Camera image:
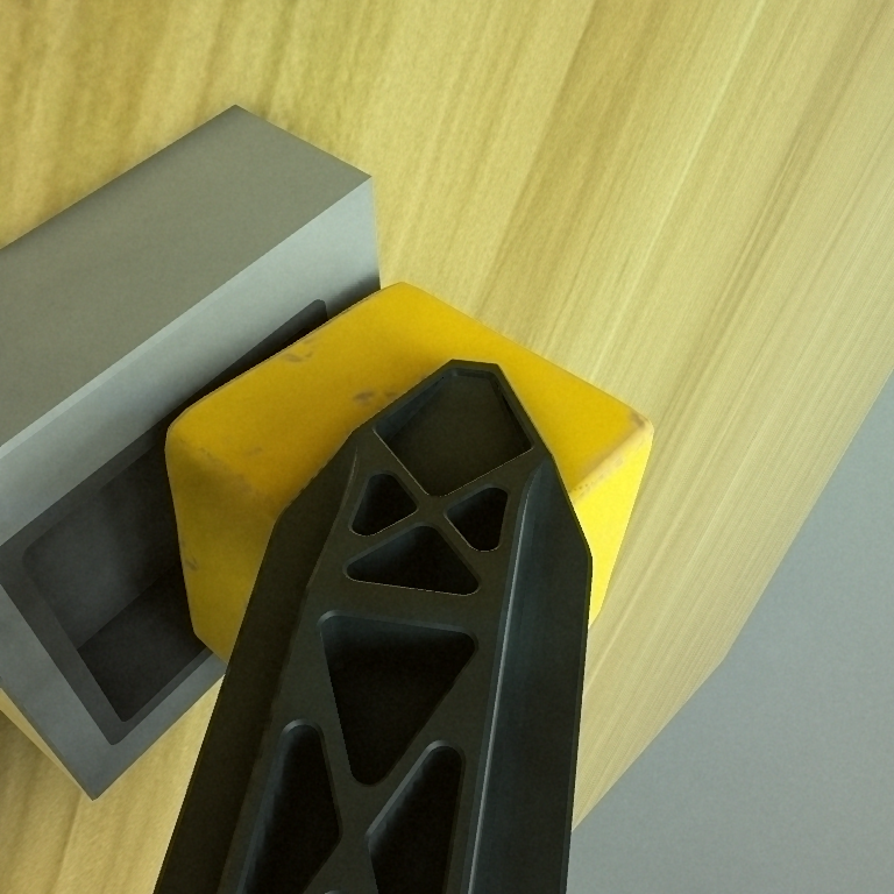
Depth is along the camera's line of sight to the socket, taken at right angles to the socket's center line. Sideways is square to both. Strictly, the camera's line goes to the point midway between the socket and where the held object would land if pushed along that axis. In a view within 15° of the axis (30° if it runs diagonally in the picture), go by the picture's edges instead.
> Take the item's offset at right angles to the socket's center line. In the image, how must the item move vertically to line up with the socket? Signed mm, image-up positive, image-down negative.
-14.5 mm
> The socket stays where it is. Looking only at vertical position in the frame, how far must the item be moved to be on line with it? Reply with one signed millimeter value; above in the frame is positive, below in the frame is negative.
-14.5 mm
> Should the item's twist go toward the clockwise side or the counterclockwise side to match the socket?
counterclockwise
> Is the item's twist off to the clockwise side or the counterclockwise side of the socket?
clockwise
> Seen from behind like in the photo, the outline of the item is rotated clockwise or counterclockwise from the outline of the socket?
clockwise
